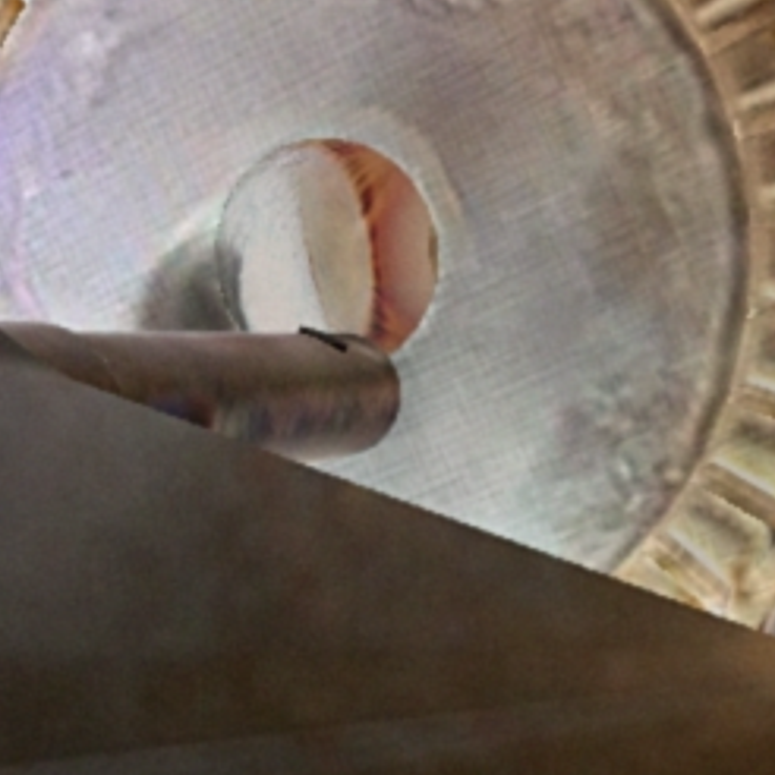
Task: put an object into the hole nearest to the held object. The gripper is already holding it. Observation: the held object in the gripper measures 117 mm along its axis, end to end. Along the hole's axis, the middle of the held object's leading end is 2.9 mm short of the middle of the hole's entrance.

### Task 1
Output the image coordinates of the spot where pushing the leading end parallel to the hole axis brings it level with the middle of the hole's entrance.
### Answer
(352, 391)
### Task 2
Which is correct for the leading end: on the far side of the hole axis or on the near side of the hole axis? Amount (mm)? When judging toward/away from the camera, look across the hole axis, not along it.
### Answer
0 mm
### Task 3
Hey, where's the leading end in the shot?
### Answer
(343, 393)
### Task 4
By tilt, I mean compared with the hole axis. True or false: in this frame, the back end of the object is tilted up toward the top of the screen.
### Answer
True
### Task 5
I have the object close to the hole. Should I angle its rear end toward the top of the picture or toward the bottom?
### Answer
Bottom
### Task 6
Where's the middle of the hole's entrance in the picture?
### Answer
(324, 257)
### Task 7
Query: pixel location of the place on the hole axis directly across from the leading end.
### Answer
(316, 257)
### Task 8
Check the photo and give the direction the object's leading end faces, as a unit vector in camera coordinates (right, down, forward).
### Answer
[0.28, 0.01, 0.96]
